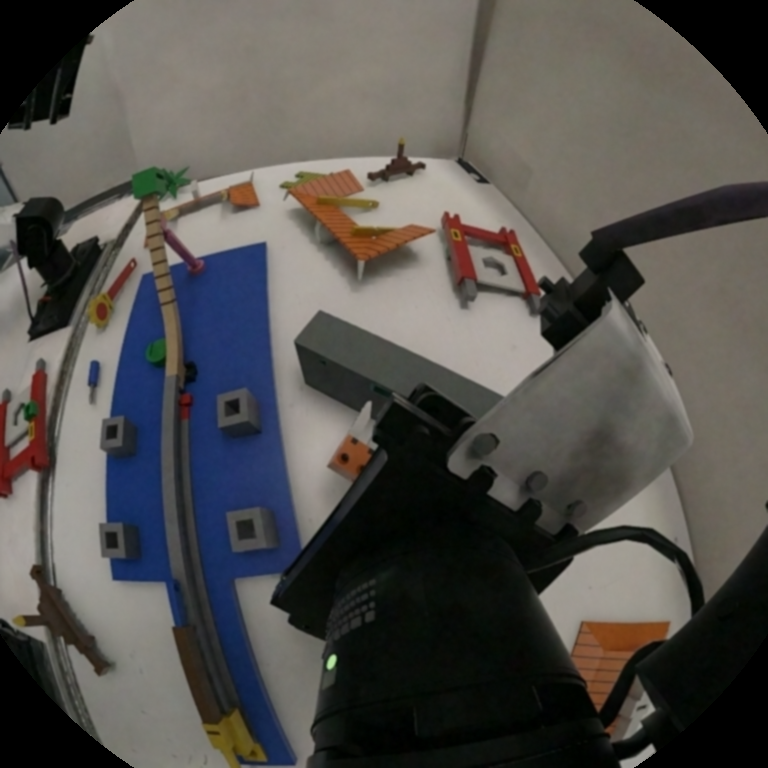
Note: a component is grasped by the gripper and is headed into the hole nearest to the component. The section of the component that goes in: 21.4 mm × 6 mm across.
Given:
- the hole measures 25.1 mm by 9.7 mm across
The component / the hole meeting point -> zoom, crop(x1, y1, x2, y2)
crop(310, 340, 500, 530)
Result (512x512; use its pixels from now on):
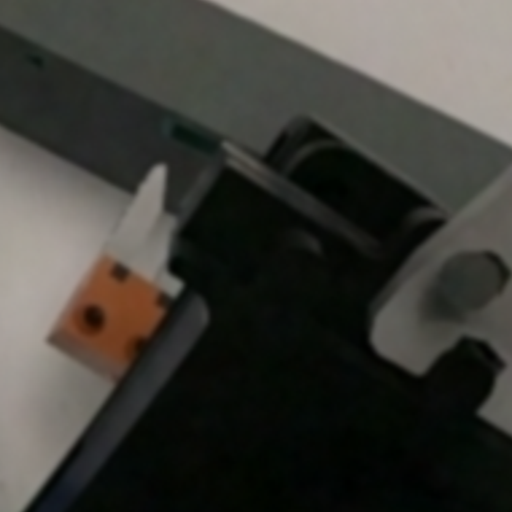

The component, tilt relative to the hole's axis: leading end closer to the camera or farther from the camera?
farther

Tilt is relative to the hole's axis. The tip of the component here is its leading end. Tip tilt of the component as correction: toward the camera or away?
As correction, the tip should be tilted 6° toward the camera.

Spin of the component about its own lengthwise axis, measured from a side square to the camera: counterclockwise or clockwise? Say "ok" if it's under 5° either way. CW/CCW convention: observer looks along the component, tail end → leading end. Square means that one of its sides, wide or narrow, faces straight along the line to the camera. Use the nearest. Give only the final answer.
clockwise

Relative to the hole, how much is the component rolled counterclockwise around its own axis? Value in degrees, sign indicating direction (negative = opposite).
-16

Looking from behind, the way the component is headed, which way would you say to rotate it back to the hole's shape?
Counterclockwise.

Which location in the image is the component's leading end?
x=189, y=188

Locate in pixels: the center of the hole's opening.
x=212, y=149

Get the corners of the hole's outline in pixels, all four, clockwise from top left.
x=170, y=118, x=258, y=162, x=253, y=178, x=168, y=136

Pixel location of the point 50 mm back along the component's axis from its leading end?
x=94, y=355

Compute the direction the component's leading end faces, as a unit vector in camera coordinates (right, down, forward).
[0.43, -0.72, 0.54]

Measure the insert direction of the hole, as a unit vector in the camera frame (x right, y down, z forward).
[0.45, -0.76, 0.46]

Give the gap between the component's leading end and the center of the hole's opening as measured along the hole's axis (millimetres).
12 mm

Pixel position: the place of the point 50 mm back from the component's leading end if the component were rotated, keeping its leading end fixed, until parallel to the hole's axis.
x=90, y=358

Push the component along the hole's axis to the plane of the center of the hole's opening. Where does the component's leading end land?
x=211, y=149

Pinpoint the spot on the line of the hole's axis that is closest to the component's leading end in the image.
x=190, y=187
